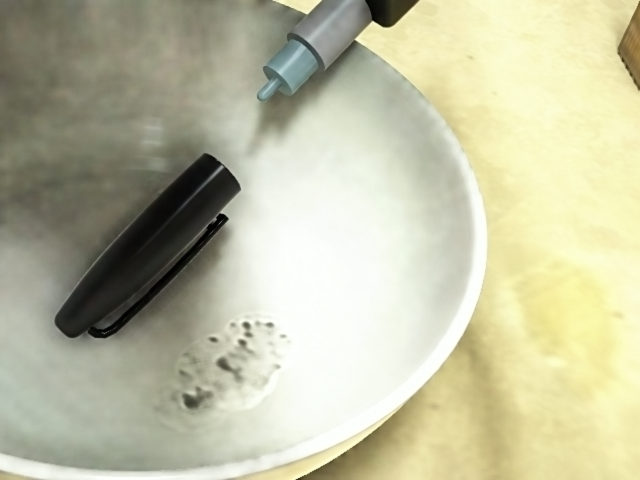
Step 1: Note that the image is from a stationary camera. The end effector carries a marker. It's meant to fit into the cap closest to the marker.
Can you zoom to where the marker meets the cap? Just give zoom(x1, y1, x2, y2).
zoom(160, 20, 390, 250)
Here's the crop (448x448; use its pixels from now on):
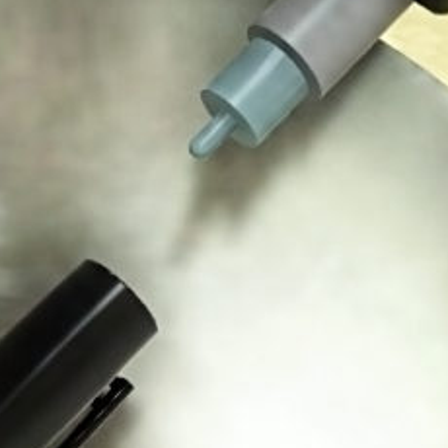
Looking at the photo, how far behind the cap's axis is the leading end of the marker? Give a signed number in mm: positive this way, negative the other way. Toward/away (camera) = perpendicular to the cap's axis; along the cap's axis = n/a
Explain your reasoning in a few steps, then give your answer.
Leading end at (192,156), cap at (122,295)
Gap along the axis ≈ 18.5 mm
Pushed straight in, it lands at (85,261)
Its miss has a component of 2.0 px away from the viewer
Scale that way ≈ 1.69 px/mm
Offset = 2.0 / 1.69 = 1.2 mm
Answer: 1.2
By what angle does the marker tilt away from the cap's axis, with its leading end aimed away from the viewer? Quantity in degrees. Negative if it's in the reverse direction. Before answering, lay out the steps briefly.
Leading end at (192,156)
20 mm back along its center line: (301,45)
If it were straight, that would be at (303,47)
The difference has a component of 0.1 px toward the viewer
At about 2.93 px/mm, that's 0.1 / 2.93 = 0.0 mm
Its back end leans asin(0.0 / 20) = 0° that way
Answer: 0
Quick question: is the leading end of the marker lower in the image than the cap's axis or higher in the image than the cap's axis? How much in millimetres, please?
5.9 mm higher
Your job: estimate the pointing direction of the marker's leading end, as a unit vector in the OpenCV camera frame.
[-0.66, 0.72, -0.22]
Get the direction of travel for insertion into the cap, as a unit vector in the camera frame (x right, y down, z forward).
[-0.67, 0.71, -0.22]
